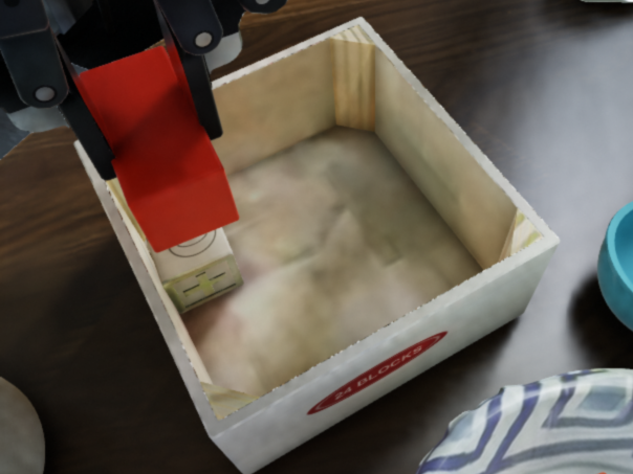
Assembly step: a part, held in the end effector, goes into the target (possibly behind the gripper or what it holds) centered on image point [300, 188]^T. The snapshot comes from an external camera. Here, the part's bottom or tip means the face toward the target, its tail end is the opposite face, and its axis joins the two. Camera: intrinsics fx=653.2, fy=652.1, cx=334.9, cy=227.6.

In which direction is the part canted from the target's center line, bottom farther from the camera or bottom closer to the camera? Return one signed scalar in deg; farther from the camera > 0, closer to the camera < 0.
-1
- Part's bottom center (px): (170, 172)
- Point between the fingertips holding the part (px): (155, 140)
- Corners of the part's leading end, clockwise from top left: (106, 129), (183, 101), (241, 220), (156, 256)
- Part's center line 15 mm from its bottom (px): (159, 145)
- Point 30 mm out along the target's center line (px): (291, 136)
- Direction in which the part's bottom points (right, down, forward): [0.04, 0.53, 0.85]
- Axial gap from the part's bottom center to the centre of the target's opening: 14.2 mm
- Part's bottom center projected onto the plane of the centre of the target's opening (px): (180, 195)
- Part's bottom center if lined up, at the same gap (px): (296, 165)
